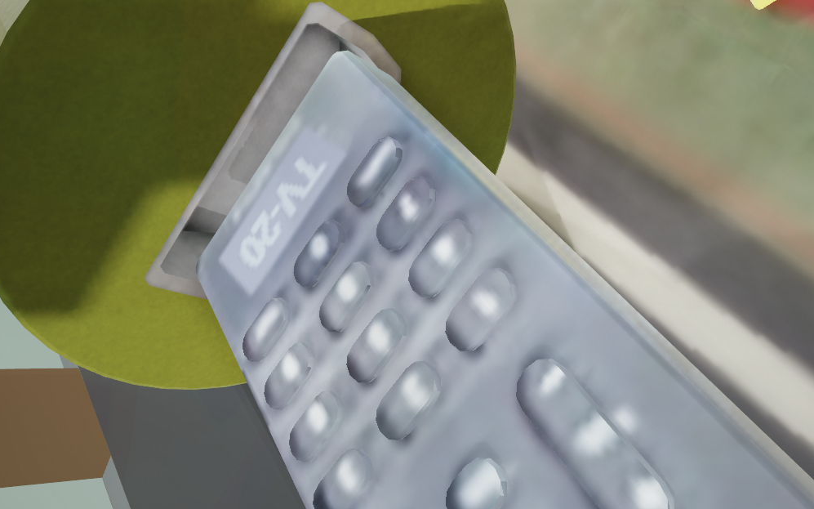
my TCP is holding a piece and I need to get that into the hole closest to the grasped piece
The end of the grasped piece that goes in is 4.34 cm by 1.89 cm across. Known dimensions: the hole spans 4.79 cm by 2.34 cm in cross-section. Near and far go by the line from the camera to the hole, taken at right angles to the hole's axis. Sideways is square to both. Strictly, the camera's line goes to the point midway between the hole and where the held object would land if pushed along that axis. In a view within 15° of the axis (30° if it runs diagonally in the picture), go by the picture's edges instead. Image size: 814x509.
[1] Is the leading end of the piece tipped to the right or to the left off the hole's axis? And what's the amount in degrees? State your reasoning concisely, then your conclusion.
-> Leading end at (308, 181)
50 mm back along its center line: (464, 401)
If it were straight, that would be at (489, 389)
The difference has a component of 26.5 px to the left
At about 8.39 px/mm, that's 26.5 / 8.39 = 3.2 mm
Its rear end leans asin(3.2 / 50) = 4° that way, so its leading end points to the right
So: 4° right

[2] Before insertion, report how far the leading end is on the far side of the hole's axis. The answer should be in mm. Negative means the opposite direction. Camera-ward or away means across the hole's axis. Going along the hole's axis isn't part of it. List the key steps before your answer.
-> Leading end at (308, 181), hole at (286, 173)
Gap along the axis ≈ 7.1 mm
Pushed straight in, it lands at (289, 160)
Its miss has a component of 8.2 px nearer to the camera
Scale that way ≈ 4.72 px/mm
Offset = 8.2 / 4.72 = 1.7 mm
So: -1.7

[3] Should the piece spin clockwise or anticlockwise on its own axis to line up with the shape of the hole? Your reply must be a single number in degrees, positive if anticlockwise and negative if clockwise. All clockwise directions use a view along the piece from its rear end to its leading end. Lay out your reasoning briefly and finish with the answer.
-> Across its leading end, its midline runs from (239, 282) to (384, 70)
Matched to the hole, that would run from (238, 282) to (384, 70)
So it's rolled about 0°
So: 0
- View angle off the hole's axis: 39°
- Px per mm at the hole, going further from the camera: 4.7
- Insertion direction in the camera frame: [-0.51, -0.56, 0.65]
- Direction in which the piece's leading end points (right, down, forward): [-0.44, -0.59, 0.67]
